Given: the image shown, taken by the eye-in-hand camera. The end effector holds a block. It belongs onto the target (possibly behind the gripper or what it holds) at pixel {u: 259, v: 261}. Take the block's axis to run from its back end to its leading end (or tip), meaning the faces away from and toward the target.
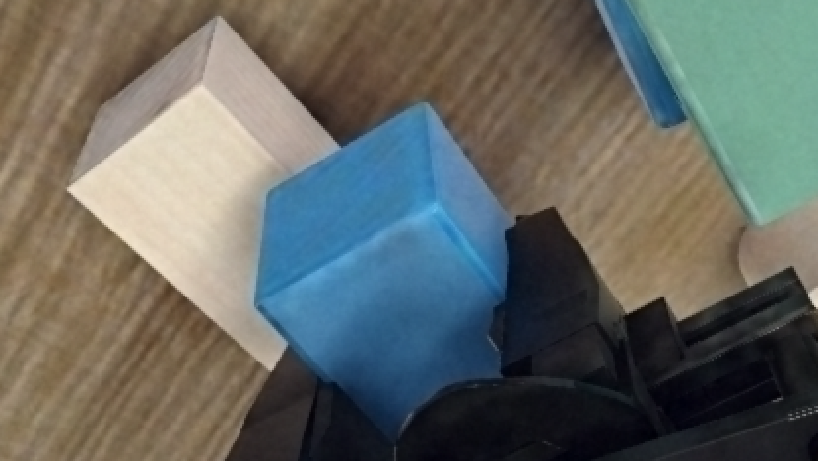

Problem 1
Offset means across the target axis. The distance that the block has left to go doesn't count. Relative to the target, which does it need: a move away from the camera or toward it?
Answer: away

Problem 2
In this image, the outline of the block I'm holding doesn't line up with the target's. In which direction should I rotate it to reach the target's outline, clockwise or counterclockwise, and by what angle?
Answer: Counterclockwise, 4.7°.

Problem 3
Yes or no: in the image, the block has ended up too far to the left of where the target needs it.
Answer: No

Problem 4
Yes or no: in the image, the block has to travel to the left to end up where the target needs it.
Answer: Yes

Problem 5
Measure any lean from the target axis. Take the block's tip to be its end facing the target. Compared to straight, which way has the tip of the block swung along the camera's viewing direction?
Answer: Toward the camera

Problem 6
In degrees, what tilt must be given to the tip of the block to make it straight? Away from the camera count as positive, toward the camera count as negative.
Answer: +1.7°
